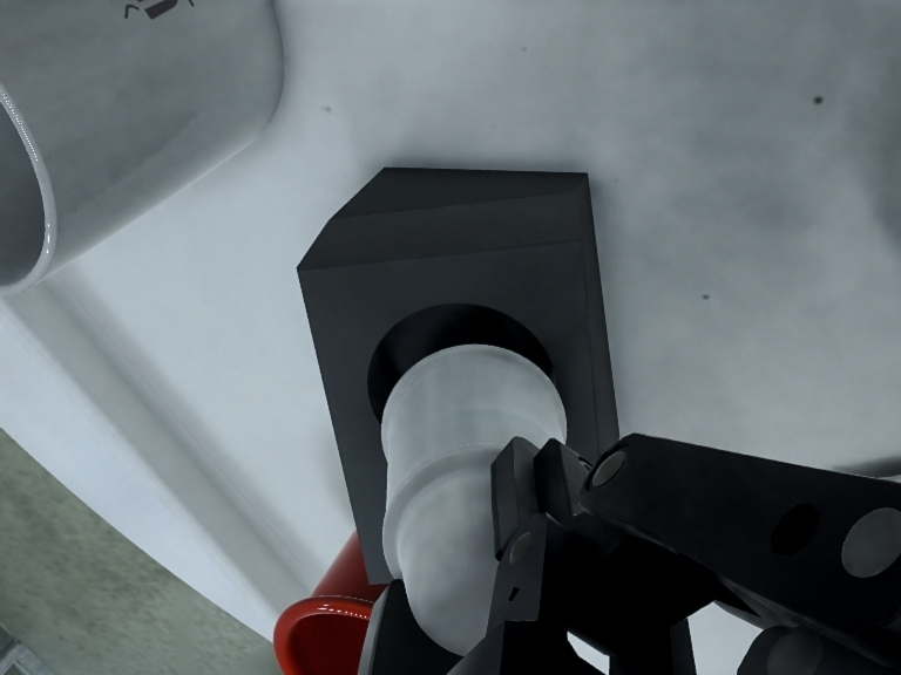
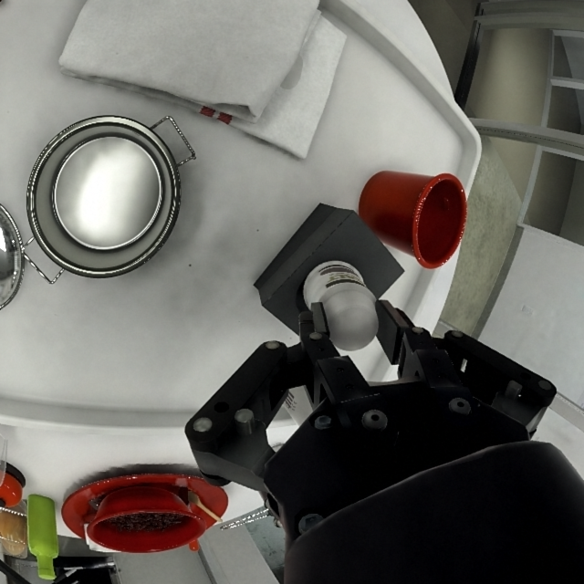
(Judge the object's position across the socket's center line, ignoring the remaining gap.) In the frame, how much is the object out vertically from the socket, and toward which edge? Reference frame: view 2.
8 mm, toward the top edge
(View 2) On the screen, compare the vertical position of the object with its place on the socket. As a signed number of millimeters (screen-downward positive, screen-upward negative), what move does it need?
+8 mm
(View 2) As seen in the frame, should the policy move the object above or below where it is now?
Below
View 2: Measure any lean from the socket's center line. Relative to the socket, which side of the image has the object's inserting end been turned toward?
Right
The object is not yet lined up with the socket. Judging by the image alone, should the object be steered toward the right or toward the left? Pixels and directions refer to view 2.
Toward the left
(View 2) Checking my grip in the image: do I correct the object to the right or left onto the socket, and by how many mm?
Left, 4 mm
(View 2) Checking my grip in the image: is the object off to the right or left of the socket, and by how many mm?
Right, 4 mm
